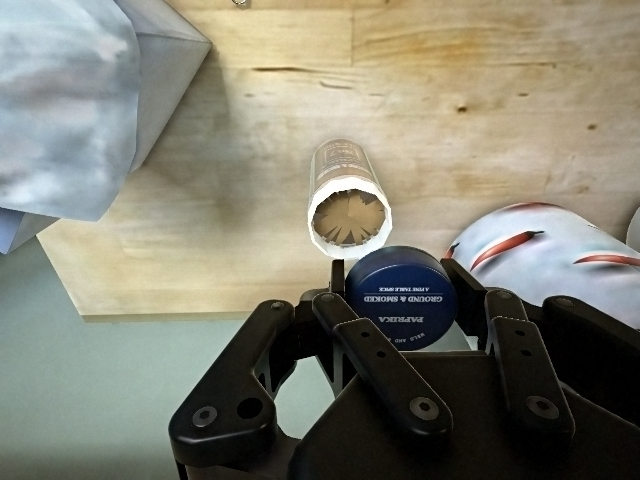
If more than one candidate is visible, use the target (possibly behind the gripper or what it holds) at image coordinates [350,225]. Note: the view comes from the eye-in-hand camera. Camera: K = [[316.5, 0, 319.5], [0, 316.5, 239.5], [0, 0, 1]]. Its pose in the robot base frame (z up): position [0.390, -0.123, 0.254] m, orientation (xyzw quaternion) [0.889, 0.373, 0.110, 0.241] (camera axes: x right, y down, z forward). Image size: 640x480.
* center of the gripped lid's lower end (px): (395,292)
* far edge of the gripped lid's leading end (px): (405,331)
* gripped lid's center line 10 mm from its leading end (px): (398,304)
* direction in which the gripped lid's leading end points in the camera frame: [0.03, -0.42, 0.91]
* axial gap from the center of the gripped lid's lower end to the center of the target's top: 29.0 mm
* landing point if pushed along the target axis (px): (383,259)
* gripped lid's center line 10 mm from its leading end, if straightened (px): (399,305)
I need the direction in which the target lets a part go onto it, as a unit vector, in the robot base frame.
[0.00, 0.00, -1.00]
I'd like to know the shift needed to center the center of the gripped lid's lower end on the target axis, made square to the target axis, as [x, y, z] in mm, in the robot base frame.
[-30.1, 0.7, 0.0]
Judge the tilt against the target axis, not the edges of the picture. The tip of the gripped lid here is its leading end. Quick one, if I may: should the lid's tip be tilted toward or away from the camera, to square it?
Toward
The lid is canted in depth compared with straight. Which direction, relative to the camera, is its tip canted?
Away from the camera
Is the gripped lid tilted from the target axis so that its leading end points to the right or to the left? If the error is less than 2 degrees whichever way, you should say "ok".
ok
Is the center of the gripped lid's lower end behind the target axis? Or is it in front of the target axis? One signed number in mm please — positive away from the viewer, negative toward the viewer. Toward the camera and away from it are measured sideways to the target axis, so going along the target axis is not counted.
27.2
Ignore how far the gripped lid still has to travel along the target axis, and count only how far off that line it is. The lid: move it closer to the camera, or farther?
Closer
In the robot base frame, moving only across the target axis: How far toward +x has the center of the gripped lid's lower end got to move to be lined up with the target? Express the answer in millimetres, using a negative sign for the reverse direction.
-30.1
